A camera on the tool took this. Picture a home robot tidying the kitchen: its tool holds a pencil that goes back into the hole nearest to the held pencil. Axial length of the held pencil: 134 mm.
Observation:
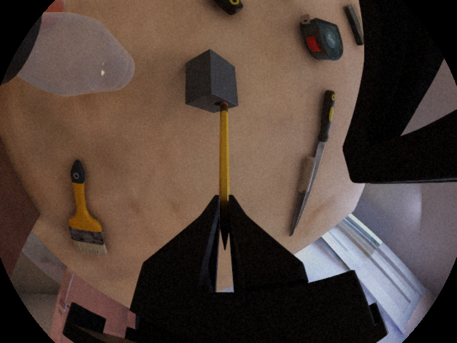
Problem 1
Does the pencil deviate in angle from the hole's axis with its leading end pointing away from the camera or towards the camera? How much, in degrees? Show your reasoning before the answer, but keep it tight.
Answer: If it were straight, the pencil would be seen about 68° from end-on
It's seen about 42° from end-on
Its back end leans 68 - 42 = 26° towards the camera, so its leading end points away from the camera
Final answer: 26° away
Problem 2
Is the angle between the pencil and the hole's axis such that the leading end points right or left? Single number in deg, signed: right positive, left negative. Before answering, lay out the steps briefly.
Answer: Leading end at [224, 103]
50 mm back along its center line: [224, 143]
If it were straight, that would be at [227, 152]
The difference has a component of 2.8 px left
At about 1.1 px/mm, that's 2.8 / 1.1 = 2.5 mm
Its back end leans asin(2.5 / 50) = 3° that way, so its leading end points right
Final answer: 3
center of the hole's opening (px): [218, 103]
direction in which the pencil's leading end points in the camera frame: [-0.02, -0.91, 0.42]
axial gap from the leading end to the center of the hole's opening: 4.2 mm
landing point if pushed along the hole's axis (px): [223, 100]
